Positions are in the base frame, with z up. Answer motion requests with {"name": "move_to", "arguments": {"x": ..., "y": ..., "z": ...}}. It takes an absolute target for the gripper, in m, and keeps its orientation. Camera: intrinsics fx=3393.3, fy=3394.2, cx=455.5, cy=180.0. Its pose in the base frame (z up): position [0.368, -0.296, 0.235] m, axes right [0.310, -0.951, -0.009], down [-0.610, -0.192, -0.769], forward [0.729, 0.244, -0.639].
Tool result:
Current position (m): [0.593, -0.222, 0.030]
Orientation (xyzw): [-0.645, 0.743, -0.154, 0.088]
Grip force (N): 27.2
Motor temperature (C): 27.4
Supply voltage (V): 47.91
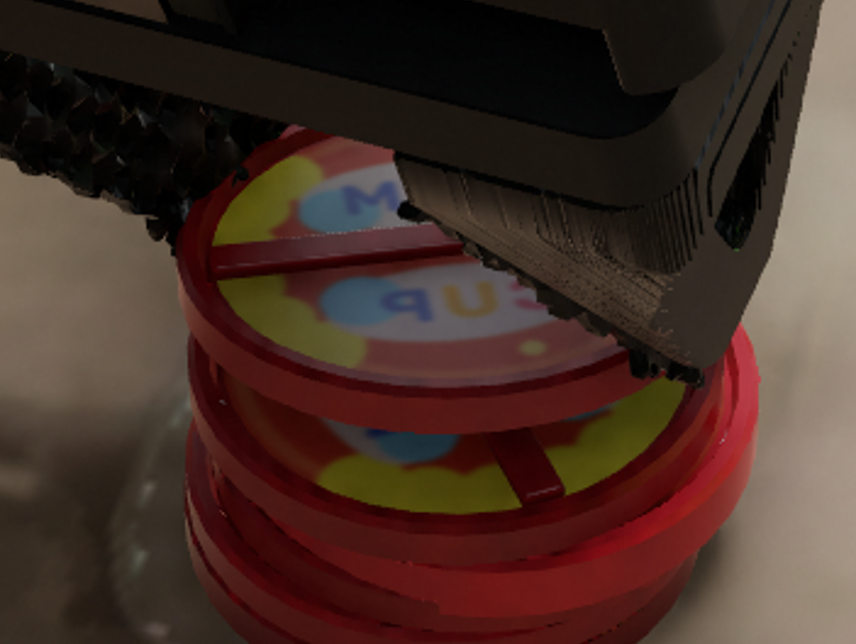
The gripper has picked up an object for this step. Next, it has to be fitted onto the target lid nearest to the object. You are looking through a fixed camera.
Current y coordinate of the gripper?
-0.222 m
